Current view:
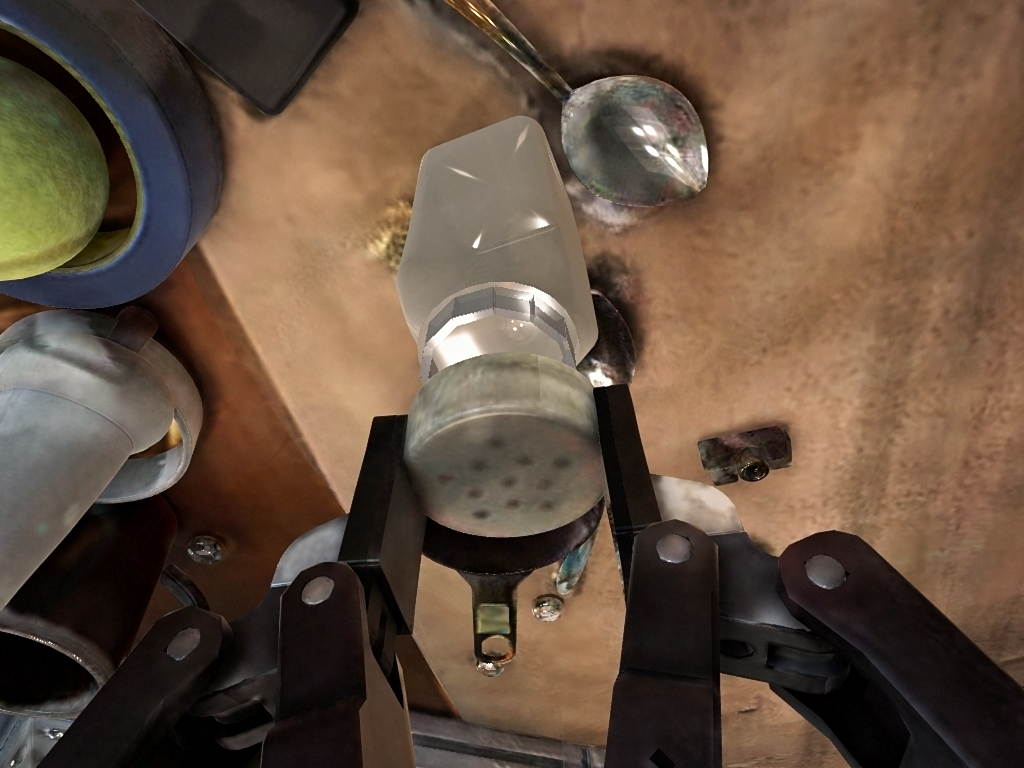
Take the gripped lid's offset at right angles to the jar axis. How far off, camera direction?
0.7 mm too far from the camera.
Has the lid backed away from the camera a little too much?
Yes
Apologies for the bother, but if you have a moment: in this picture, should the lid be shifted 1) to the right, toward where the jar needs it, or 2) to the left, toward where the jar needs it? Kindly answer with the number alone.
2
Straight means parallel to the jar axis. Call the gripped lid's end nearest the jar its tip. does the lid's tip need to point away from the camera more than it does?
yes
